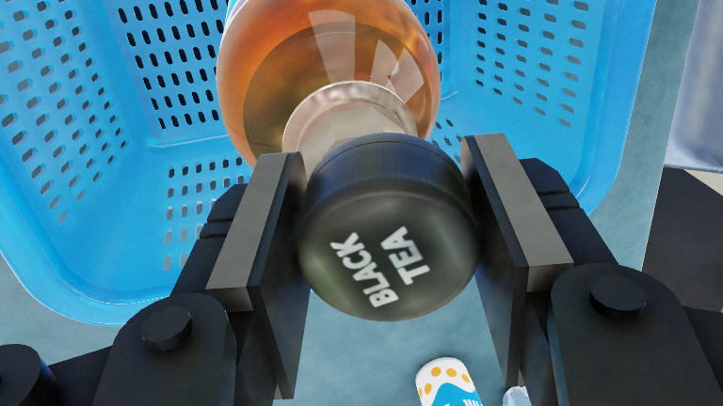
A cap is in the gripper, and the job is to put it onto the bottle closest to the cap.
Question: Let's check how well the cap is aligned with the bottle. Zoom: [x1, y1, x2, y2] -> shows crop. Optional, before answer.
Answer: [240, 60, 510, 330]
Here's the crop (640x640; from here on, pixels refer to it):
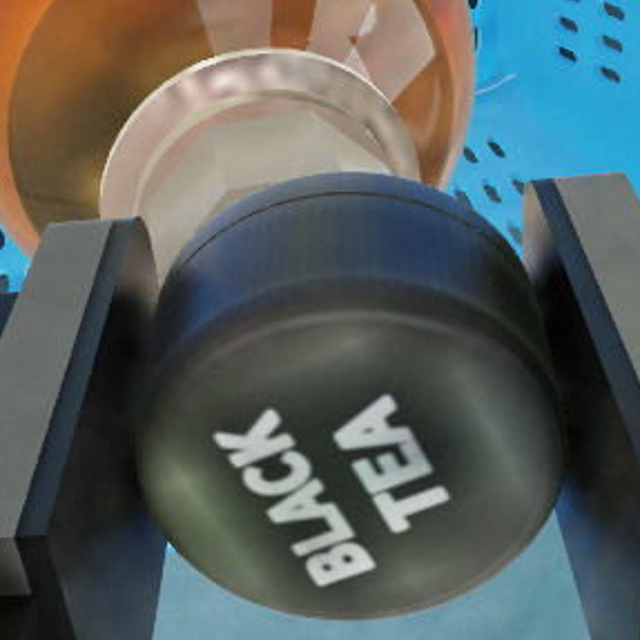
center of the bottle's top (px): [296, 299]
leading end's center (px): [345, 343]
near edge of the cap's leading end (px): [284, 178]
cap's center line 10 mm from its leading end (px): [348, 422]
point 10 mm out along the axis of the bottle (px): [320, 363]
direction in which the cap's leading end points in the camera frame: [0.02, -0.56, 0.83]
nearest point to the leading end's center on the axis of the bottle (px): [323, 371]
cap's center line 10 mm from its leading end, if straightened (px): [377, 419]
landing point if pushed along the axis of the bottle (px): [316, 273]
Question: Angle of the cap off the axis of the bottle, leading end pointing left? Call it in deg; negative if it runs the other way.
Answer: -11
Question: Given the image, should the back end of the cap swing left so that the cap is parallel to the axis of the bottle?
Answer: no
